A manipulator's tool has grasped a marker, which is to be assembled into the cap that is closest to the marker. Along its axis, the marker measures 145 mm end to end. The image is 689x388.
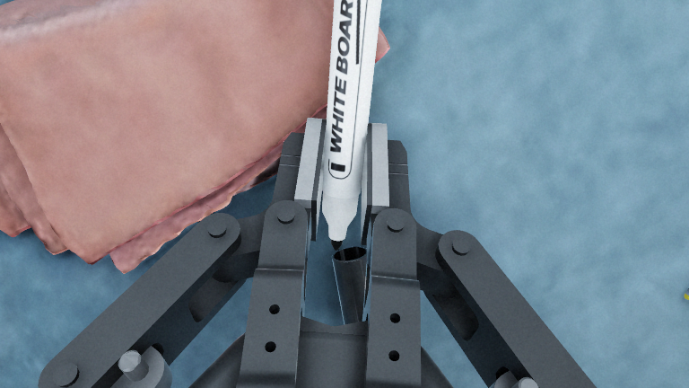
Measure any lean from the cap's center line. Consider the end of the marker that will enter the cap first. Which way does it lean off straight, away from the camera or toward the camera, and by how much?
Away from the camera, 14°
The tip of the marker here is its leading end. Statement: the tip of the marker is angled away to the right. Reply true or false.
false
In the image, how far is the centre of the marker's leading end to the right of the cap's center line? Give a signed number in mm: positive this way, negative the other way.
-5
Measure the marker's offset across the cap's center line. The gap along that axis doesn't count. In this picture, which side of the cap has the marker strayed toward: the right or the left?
It has strayed toward the left.
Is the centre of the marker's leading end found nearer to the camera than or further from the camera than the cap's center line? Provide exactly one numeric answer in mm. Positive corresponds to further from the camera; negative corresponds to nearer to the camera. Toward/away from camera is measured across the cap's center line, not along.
-2
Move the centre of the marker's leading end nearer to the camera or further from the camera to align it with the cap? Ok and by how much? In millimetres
2 mm further
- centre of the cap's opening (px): (350, 253)
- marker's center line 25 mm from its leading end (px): (341, 192)
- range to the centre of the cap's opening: 19.3 cm
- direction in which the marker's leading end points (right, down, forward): [-0.08, 0.88, 0.47]
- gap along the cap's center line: 4 mm
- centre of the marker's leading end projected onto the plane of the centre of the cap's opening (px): (337, 257)
